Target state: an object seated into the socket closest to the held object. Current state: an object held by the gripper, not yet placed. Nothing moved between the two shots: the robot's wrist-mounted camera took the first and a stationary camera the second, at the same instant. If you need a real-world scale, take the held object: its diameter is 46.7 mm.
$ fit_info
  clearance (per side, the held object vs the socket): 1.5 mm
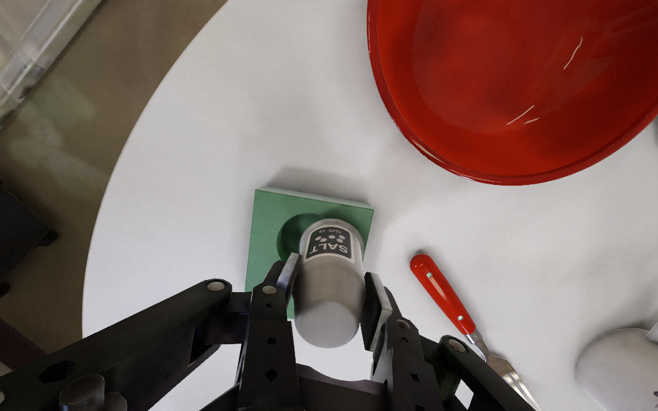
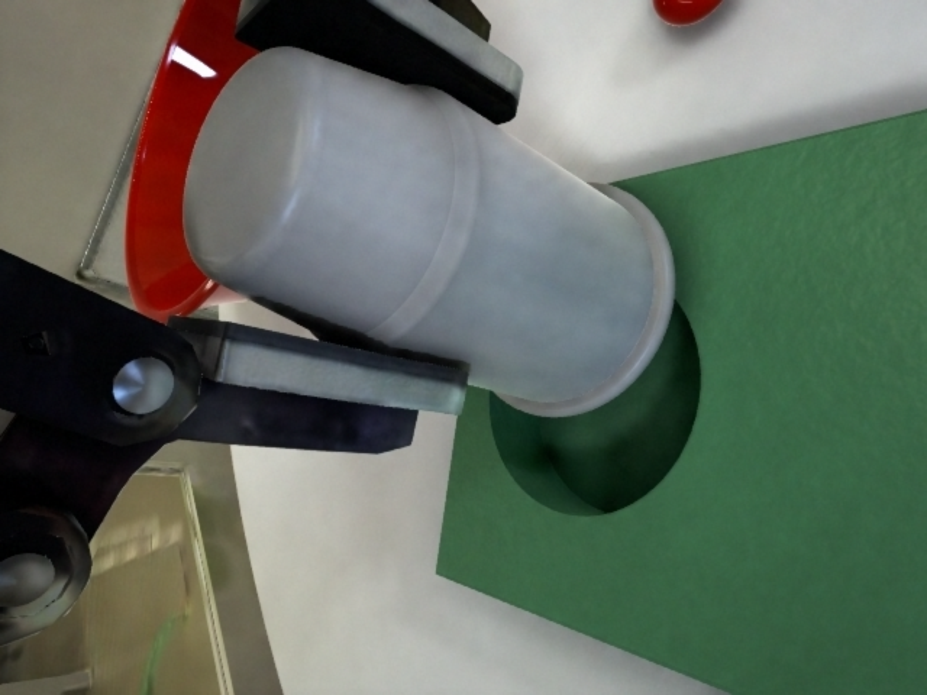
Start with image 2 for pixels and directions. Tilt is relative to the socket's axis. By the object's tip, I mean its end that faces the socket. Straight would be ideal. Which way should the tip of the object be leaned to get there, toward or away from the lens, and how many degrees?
Toward the lens, 6°
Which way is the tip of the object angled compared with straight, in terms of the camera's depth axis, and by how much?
Away from the camera, 6°
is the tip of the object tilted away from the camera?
yes
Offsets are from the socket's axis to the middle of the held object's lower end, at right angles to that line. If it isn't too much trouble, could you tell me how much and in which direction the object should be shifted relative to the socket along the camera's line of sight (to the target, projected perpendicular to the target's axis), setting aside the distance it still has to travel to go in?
6.6 mm toward the camera
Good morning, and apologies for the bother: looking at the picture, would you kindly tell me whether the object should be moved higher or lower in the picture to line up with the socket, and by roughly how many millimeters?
Lower, by 15.1 mm
